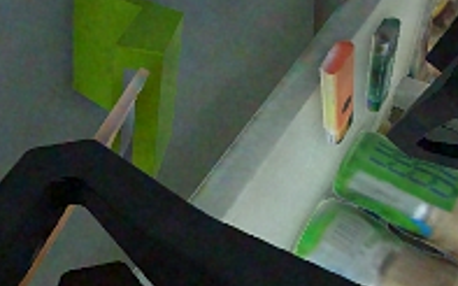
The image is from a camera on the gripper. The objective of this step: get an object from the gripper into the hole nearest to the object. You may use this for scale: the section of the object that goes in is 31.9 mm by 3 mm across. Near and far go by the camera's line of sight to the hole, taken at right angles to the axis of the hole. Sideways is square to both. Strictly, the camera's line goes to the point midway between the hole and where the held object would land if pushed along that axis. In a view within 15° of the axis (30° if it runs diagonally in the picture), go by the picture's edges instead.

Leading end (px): [123, 110]
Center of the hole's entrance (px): [127, 121]
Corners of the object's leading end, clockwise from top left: [140, 66], [150, 72], [108, 149], [100, 144]
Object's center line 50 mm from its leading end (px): [44, 238]
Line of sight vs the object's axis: 36°
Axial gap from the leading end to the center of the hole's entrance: 2.1 mm
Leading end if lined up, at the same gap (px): [125, 125]
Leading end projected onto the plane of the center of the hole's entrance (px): [125, 107]

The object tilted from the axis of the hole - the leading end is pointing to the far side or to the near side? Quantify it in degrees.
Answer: 0°

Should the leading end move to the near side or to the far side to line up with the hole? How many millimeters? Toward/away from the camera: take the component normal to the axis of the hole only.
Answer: Far side, 4.5 mm

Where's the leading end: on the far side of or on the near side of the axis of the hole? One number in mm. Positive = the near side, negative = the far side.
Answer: 4.5

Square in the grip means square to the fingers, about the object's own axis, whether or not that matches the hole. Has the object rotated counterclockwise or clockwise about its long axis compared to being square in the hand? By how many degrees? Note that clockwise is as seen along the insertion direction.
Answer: Clockwise, 28°

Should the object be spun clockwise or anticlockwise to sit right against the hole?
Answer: anticlockwise

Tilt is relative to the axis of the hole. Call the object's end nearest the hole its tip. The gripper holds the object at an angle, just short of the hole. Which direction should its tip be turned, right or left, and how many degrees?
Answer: Left, 2 degrees

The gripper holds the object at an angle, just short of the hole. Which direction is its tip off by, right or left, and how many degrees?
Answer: Right, 2 degrees
